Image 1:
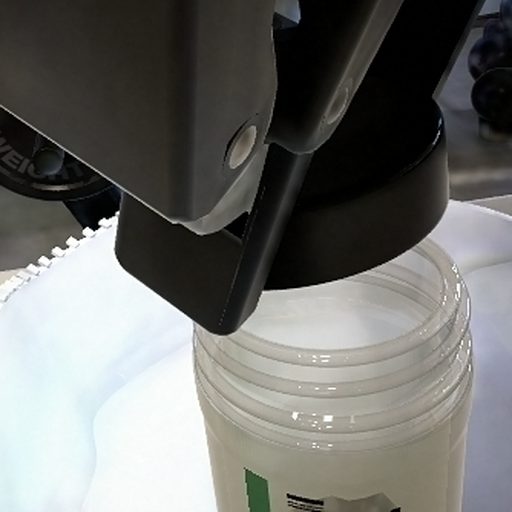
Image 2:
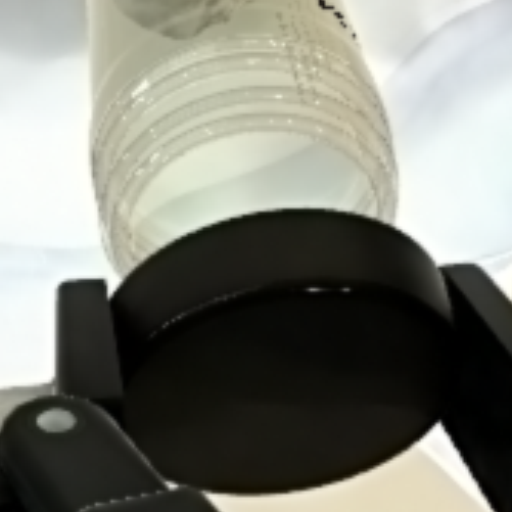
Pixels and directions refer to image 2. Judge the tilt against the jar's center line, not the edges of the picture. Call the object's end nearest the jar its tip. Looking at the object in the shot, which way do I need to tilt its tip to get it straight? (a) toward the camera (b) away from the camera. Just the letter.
b
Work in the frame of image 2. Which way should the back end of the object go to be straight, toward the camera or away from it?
Toward the camera, by 5°.
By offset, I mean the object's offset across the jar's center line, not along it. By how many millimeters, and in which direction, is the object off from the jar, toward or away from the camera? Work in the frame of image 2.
6.1 mm away from the camera
